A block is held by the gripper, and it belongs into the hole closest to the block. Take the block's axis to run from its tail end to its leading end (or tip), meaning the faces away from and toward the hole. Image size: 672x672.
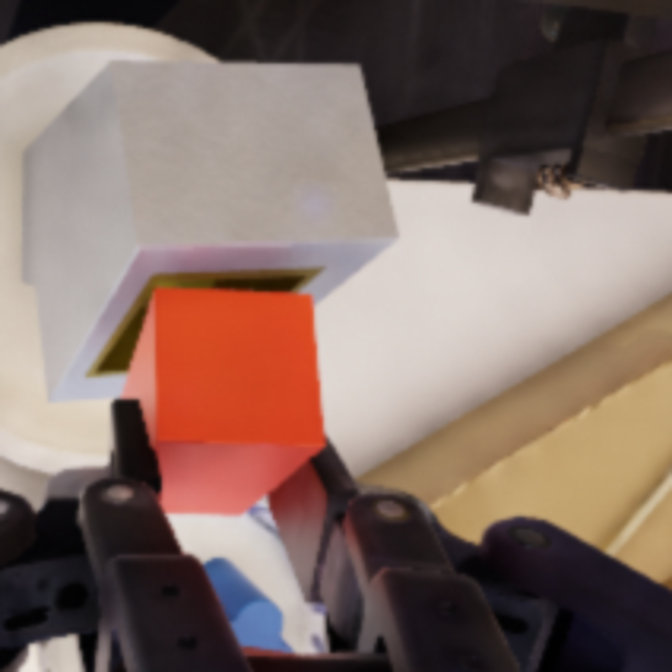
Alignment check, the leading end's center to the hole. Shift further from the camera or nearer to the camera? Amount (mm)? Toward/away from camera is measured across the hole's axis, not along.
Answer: Unclear from this view: somewhere between 6.0 mm further and 16.0 mm further. A closer look or another angle would help.
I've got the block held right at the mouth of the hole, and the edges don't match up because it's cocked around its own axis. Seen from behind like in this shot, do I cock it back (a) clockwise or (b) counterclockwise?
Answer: a
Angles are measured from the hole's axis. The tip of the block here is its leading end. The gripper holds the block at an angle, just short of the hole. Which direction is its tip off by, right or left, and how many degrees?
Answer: Right, 6.5 degrees
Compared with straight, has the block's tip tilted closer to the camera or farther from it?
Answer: Farther from the camera.
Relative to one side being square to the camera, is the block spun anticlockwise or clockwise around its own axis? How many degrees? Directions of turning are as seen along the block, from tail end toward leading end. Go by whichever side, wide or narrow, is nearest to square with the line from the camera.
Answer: clockwise, 12.1°
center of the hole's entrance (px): (186, 331)
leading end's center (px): (201, 352)
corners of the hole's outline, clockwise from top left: (157, 282), (307, 275), (206, 365), (94, 373)
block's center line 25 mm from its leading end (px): (206, 465)
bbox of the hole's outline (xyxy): [94, 275, 307, 373]
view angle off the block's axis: 67.4°
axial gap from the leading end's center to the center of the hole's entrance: 7.8 mm
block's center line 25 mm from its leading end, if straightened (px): (220, 467)
